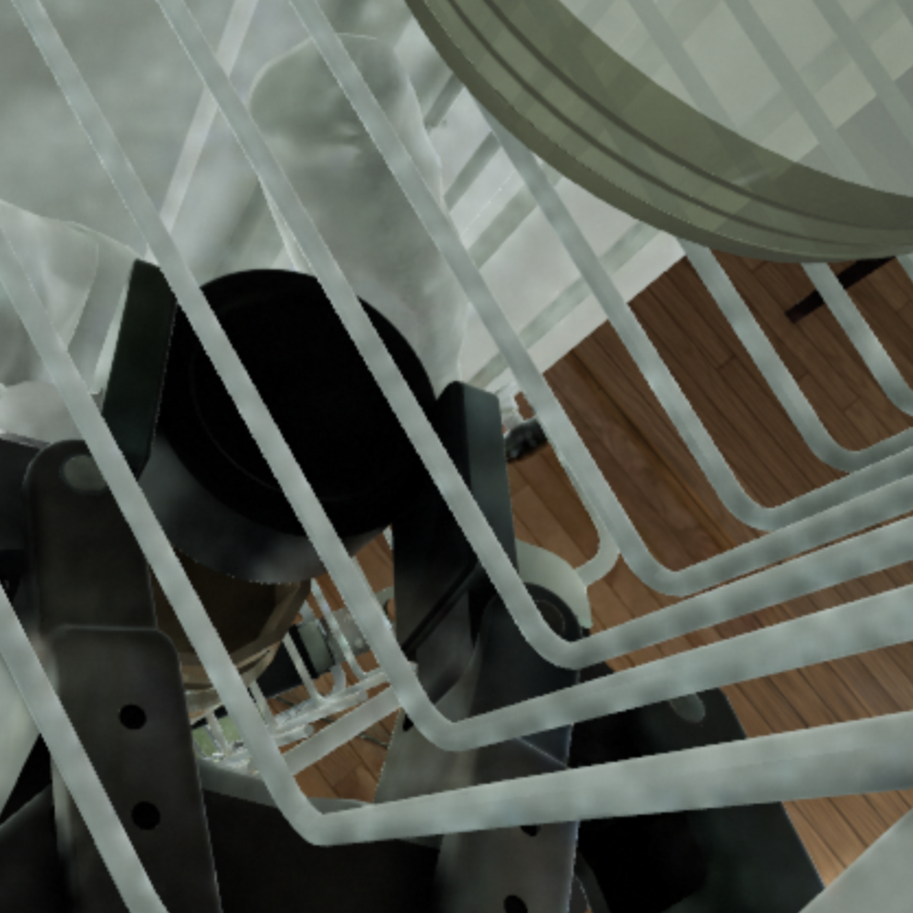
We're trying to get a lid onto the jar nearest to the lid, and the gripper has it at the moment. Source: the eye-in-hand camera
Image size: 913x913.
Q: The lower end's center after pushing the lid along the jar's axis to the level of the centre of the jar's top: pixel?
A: (229, 490)

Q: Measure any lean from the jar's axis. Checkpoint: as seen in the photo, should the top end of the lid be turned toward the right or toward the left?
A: left

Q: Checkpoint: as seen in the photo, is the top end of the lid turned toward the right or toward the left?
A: right

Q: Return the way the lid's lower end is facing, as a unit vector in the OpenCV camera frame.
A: [-0.35, 0.44, 0.82]

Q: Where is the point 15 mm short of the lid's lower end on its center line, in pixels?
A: (292, 404)

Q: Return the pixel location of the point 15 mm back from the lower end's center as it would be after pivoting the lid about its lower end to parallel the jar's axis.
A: (284, 413)

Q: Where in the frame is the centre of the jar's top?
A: (201, 551)

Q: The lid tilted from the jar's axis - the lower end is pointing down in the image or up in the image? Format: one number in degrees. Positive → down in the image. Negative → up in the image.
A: 6

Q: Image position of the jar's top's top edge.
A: (204, 442)

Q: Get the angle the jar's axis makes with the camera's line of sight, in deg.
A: 21 deg

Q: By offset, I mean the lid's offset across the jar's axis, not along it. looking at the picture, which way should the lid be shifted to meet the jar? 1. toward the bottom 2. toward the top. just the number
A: 1

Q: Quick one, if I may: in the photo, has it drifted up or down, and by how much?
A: Up, 11.3 mm

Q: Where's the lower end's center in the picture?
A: (257, 451)
